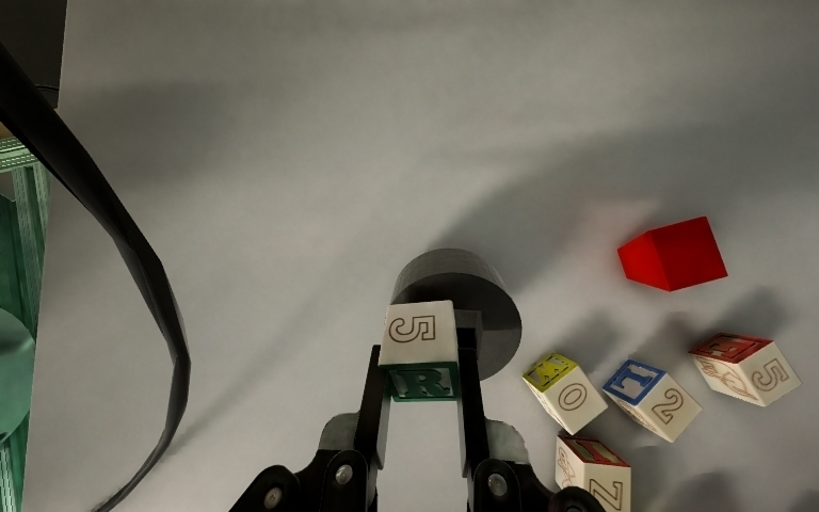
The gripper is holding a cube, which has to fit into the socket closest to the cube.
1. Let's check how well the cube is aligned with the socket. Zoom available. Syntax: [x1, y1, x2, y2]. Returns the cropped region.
[340, 220, 540, 420]
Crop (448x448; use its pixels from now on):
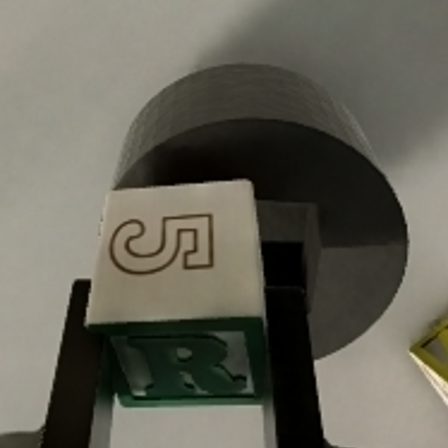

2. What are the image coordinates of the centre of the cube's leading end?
(187, 230)

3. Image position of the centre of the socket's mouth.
(250, 257)

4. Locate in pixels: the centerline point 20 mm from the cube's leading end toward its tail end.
(185, 313)

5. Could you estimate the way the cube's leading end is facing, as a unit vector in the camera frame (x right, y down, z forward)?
[0.07, -0.60, 0.80]

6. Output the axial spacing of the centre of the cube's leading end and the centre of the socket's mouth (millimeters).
6.9 mm

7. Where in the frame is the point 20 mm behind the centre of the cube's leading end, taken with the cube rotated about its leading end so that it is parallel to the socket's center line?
(184, 294)

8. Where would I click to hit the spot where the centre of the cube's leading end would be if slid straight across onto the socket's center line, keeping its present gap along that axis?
(252, 277)

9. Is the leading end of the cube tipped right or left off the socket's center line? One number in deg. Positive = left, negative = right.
-1

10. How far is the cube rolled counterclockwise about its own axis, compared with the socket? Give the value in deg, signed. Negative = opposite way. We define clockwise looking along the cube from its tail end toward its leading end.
+11

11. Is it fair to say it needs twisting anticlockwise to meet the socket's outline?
No

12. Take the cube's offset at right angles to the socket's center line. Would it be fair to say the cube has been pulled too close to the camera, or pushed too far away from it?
pulled

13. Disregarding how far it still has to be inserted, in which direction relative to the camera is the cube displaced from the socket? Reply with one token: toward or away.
toward

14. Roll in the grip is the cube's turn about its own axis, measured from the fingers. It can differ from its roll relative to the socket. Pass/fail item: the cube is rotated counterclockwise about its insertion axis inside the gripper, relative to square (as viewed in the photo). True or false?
True

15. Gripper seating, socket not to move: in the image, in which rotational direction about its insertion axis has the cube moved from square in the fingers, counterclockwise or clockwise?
Counterclockwise

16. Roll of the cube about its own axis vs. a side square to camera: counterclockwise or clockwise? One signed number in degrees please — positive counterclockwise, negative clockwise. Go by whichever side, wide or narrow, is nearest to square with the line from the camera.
+10

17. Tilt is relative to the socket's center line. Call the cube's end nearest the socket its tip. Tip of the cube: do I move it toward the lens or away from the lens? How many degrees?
Away from the lens, 15°

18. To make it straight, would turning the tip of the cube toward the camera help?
No

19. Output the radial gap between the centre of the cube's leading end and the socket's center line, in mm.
18.6 mm
